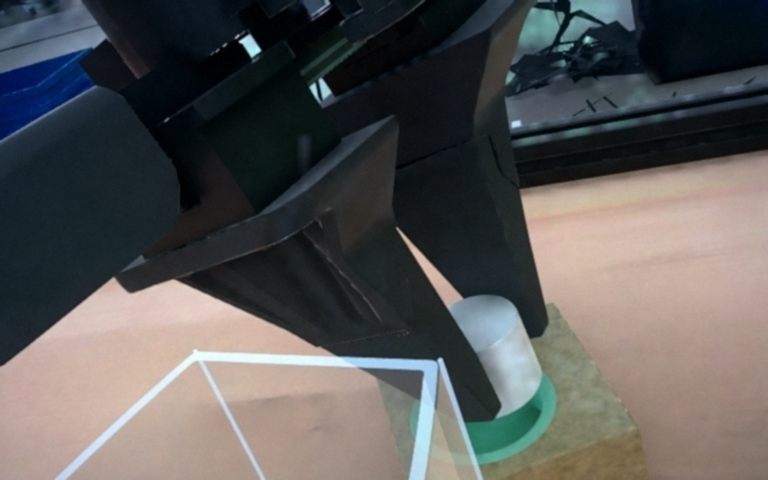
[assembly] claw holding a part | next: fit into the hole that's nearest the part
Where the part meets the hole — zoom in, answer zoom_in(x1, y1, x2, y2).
zoom_in(360, 180, 660, 480)
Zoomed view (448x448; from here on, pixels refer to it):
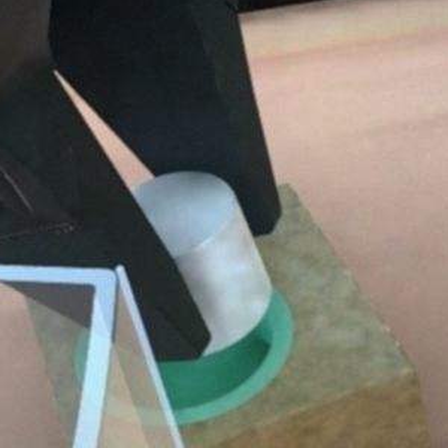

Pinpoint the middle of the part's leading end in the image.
(199, 306)

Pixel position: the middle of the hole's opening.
(181, 339)

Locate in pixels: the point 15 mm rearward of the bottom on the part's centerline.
(169, 231)

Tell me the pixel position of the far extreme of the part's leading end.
(185, 263)

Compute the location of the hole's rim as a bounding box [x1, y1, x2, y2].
[92, 277, 273, 409]

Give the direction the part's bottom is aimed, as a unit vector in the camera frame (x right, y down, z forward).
[0.36, 0.82, 0.44]

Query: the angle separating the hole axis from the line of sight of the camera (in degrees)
48°

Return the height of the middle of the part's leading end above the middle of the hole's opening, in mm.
3.9 mm

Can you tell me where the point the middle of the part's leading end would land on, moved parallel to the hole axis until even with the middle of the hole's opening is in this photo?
(204, 324)

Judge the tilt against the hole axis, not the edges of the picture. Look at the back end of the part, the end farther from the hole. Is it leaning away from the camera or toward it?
Away

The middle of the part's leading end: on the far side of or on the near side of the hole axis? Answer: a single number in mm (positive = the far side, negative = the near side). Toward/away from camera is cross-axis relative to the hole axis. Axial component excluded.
1.9

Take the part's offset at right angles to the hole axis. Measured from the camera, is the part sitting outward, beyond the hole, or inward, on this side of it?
Outward

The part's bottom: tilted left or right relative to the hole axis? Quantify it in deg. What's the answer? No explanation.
right, 4°

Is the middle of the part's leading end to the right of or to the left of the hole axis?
right

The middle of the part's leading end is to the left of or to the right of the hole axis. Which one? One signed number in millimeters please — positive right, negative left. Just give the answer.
4.2
